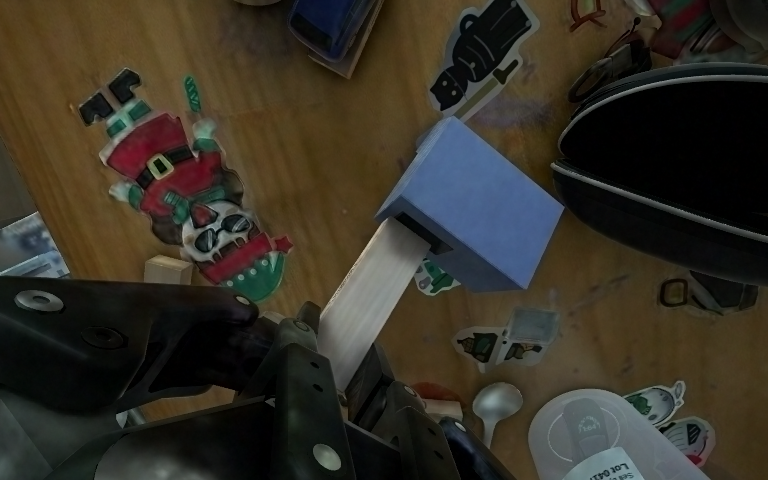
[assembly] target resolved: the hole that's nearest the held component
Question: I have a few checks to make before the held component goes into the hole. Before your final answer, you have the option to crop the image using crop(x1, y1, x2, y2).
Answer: crop(290, 180, 520, 410)
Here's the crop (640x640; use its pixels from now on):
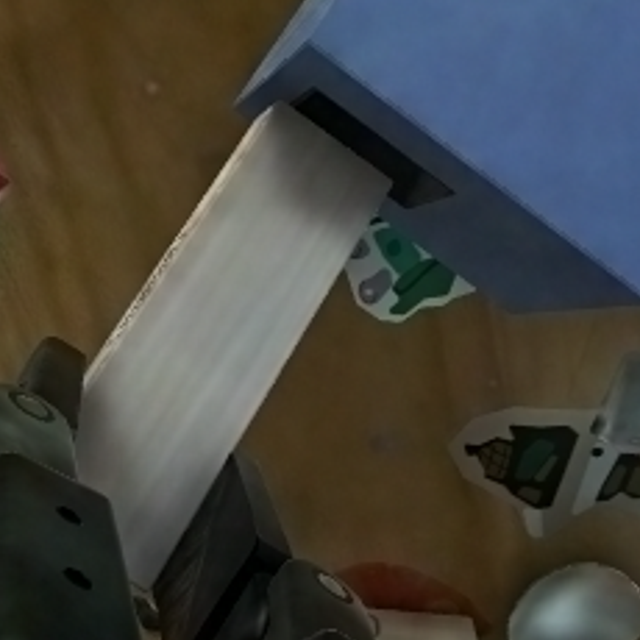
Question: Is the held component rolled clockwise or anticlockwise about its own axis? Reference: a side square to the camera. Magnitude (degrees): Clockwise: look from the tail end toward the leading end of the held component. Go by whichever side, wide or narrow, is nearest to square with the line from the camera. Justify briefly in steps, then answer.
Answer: Across its leading end, its midline runs from (268, 107) to (379, 188)
Square to the camera, that would run from (265, 111) to (383, 185)
So it's rolled about 10° clockwise
So: 10 degrees clockwise
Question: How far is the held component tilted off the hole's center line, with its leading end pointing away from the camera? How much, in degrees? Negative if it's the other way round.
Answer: -1
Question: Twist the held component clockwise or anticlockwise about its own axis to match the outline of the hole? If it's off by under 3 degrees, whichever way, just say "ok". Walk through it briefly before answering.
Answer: Across its leading end, its midline runs from (268, 107) to (379, 188)
Matched to the hole, that would run from (268, 106) to (378, 188)
So it's rolled about 1° anticlockwise
So: ok
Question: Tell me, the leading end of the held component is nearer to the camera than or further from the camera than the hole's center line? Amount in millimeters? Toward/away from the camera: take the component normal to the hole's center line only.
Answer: 4.7 mm further
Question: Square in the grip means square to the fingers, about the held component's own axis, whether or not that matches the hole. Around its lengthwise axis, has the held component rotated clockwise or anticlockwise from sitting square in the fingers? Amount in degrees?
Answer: 2 degrees anticlockwise
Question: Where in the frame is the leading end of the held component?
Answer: (324, 148)
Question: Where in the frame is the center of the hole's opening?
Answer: (362, 151)
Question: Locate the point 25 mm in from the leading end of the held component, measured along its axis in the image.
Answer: (249, 265)
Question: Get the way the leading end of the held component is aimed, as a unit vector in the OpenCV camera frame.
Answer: [0.52, -0.79, 0.31]
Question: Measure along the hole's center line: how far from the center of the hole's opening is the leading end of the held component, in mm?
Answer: 1.3 mm
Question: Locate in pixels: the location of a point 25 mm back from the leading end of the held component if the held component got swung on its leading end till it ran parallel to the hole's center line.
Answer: (249, 265)
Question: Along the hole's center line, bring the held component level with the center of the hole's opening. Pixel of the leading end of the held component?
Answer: (327, 142)
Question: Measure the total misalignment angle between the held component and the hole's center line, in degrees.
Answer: 1
